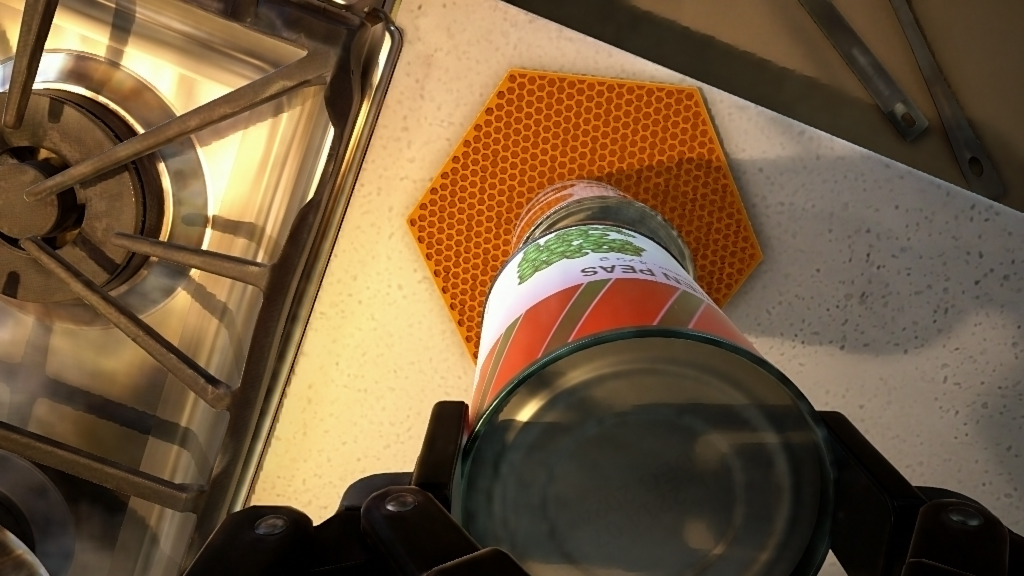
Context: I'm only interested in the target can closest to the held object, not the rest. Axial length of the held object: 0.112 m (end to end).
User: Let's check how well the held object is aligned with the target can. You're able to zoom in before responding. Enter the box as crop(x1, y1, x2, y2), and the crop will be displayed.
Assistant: crop(370, 120, 820, 570)
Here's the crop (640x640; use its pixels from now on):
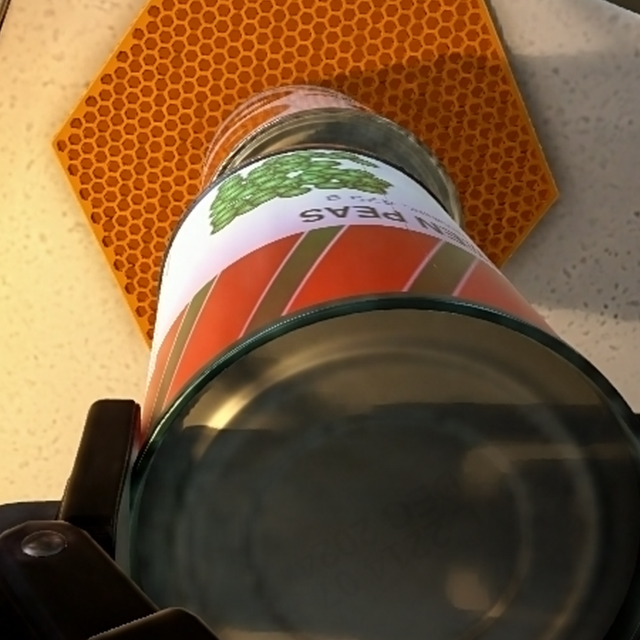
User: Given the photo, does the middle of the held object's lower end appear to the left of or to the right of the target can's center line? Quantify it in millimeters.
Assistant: Left, 8 mm
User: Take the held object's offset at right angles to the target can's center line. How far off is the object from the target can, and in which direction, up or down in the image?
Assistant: 6 mm down
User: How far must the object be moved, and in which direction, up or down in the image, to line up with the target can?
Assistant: 6 mm up
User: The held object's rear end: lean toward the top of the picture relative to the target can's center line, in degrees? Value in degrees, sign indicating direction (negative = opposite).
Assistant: -3.7
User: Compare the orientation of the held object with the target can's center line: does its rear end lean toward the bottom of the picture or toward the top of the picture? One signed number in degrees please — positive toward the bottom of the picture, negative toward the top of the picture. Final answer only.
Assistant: 3.7
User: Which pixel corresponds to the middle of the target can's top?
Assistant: (329, 242)
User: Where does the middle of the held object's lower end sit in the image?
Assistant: (313, 297)
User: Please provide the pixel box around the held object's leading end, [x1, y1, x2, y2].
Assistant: [157, 143, 470, 440]
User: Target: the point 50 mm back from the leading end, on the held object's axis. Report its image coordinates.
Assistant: (338, 379)
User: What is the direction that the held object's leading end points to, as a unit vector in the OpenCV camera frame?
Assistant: [0.01, -0.26, 0.96]
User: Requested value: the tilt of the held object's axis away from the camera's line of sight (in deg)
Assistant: 19.4°
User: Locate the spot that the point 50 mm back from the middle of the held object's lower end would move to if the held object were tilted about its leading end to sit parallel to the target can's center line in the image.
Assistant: (337, 364)
